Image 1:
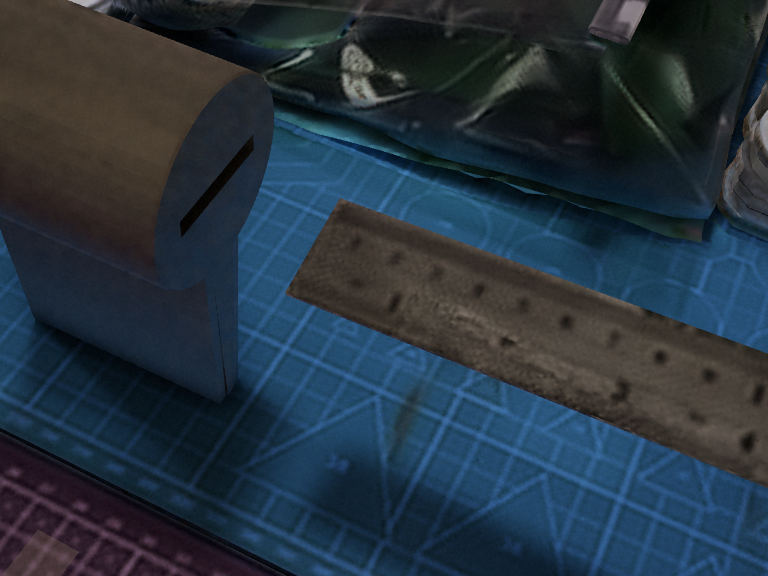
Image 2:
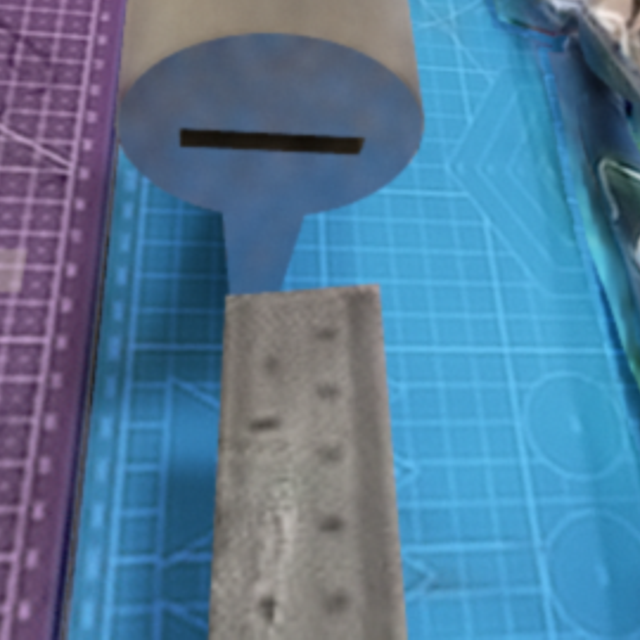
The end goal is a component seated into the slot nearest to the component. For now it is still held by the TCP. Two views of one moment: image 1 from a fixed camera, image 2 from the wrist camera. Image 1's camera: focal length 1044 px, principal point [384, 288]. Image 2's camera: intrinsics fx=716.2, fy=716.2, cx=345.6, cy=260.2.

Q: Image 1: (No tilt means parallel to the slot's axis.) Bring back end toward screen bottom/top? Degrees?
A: Toward screen bottom, 2°

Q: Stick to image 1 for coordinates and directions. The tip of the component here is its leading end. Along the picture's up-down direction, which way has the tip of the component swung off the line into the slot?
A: Downward

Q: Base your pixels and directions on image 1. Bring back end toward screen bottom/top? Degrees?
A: Toward screen bottom, 2°

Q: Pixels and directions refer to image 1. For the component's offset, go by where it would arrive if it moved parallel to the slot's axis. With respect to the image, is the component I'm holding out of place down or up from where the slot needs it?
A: down

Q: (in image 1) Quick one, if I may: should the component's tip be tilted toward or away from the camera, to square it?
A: Toward

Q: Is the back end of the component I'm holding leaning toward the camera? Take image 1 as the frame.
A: Yes.

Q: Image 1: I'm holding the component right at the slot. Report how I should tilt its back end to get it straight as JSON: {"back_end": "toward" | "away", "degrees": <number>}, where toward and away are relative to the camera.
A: {"back_end": "away", "degrees": 5}

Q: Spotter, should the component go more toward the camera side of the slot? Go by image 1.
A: Yes

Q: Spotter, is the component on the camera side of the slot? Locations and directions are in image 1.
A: No

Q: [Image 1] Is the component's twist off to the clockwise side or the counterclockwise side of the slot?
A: counterclockwise
